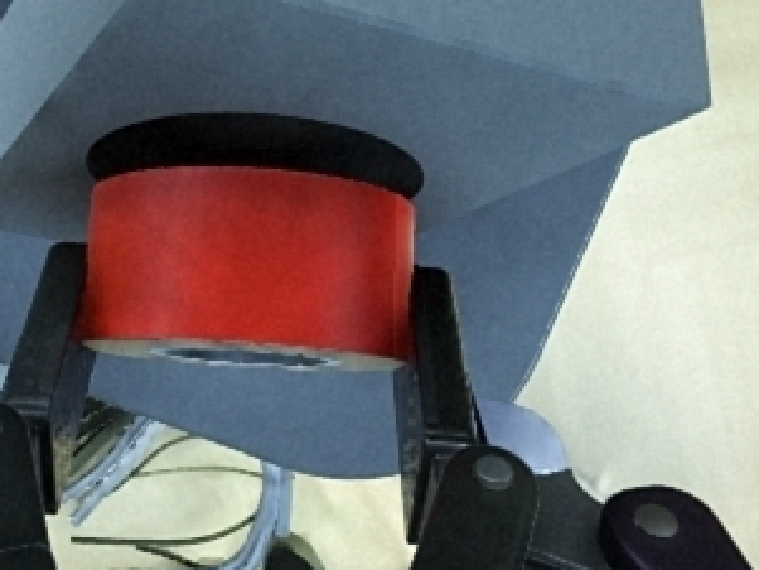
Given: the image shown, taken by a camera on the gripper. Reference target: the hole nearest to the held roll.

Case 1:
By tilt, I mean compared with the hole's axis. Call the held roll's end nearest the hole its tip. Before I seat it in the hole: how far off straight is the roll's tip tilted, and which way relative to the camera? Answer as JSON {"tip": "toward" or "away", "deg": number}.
{"tip": "toward", "deg": 6}
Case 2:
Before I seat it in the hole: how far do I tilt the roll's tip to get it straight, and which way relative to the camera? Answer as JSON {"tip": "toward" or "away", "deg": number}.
{"tip": "away", "deg": 6}
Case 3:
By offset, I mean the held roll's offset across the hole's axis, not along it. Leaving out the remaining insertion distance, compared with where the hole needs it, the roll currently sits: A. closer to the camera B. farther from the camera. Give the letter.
B
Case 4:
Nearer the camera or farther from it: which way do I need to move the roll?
Nearer the camera.
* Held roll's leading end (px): (252, 203)
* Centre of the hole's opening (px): (253, 176)
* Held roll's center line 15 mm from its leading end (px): (246, 296)
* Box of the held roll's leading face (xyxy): [92, 165, 414, 232]
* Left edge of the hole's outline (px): (86, 166)
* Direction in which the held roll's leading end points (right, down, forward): [0.06, -0.96, 0.27]
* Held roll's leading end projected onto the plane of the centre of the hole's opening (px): (253, 187)
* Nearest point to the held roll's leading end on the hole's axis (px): (252, 192)
